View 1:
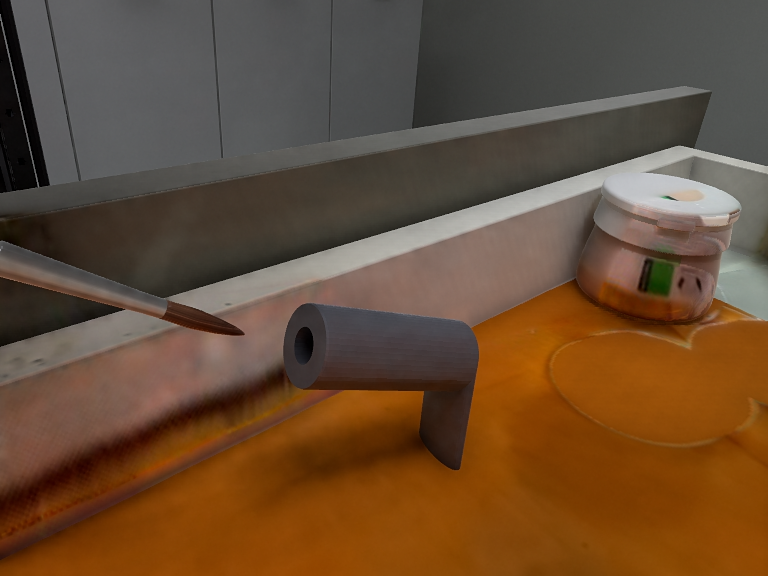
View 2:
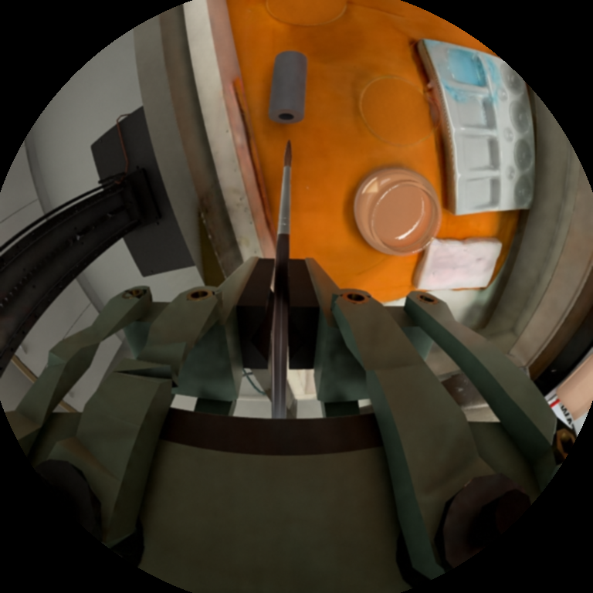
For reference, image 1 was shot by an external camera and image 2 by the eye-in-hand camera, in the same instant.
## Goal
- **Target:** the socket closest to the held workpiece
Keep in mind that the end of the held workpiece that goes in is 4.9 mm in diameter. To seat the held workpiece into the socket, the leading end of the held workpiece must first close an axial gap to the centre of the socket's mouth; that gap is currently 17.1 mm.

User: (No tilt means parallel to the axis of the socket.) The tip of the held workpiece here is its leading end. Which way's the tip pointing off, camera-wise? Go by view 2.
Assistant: Away from the camera.

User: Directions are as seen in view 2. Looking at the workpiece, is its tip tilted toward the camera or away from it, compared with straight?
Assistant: away

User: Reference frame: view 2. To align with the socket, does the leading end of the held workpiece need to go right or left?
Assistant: Left

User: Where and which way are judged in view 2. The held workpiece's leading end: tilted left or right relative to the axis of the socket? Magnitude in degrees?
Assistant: 0 degrees

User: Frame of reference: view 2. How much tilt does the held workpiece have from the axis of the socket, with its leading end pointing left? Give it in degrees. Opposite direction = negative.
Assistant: 0

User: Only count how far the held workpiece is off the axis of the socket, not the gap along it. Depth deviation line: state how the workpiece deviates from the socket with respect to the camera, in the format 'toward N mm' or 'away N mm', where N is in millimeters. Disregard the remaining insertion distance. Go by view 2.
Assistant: toward 3.7 mm
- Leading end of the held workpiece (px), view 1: [243, 334]
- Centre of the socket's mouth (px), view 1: [303, 345]
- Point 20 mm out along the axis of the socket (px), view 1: [222, 340]
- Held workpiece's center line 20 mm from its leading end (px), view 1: [155, 306]
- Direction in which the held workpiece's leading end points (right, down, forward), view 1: [0.68, 0.31, 0.66]
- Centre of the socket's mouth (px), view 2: [286, 116]
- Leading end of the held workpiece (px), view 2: [289, 139]
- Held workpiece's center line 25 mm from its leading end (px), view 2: [286, 178]
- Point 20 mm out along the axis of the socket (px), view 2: [284, 146]
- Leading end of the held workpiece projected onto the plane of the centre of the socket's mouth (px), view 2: [291, 114]
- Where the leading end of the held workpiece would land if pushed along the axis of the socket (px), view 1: [313, 339]

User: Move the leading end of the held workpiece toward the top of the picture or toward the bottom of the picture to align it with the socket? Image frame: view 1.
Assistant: Down

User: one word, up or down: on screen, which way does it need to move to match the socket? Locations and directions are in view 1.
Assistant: down

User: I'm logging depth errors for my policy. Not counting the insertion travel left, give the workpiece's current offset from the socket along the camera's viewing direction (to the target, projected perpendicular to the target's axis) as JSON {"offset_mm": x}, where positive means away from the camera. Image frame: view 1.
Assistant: {"offset_mm": -4.2}

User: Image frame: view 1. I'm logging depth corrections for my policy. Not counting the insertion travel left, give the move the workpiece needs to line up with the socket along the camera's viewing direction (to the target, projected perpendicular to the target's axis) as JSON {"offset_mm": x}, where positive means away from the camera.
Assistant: {"offset_mm": 4.2}
